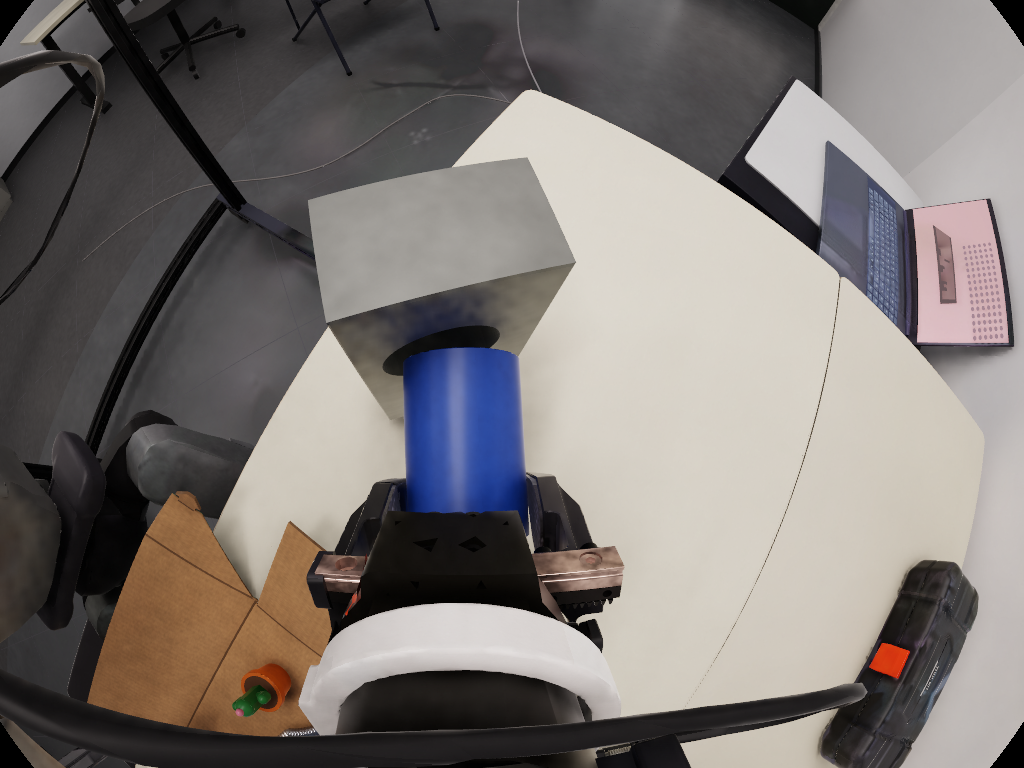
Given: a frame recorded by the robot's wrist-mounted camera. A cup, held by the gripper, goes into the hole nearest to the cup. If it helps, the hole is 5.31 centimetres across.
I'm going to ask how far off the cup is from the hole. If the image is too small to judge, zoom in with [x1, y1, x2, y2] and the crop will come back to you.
[310, 290, 580, 560]
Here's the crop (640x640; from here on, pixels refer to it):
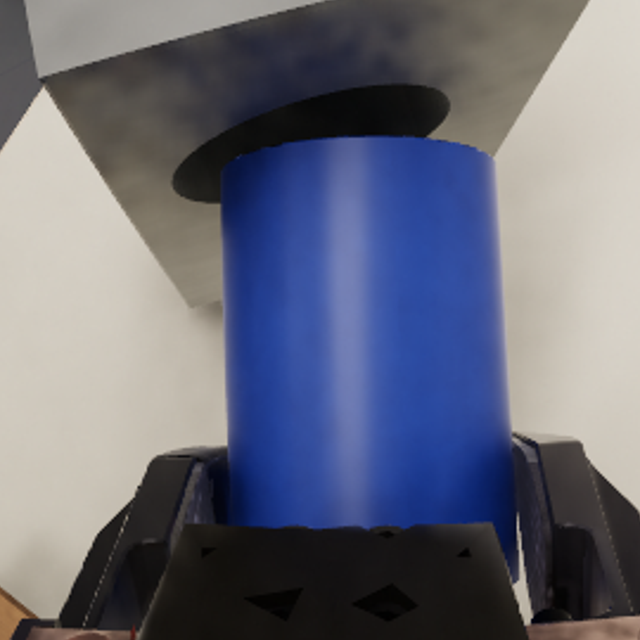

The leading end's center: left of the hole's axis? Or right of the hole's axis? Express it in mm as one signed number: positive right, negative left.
6.8

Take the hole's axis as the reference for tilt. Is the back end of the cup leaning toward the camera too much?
No

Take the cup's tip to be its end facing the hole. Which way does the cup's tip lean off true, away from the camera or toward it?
Toward

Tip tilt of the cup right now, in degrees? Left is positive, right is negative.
-15°

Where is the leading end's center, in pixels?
(358,171)

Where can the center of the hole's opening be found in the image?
(312,148)

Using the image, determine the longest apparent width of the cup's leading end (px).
275

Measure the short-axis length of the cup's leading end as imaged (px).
63

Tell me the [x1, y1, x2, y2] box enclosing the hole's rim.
[172, 84, 449, 203]

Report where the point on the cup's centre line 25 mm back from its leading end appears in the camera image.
(363,309)

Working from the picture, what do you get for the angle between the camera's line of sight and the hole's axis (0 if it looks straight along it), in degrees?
73

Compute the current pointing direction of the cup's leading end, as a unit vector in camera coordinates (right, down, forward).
[-0.06, -0.98, 0.17]

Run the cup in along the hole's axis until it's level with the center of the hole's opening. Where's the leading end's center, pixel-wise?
(348,137)

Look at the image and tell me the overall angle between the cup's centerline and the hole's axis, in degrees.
15
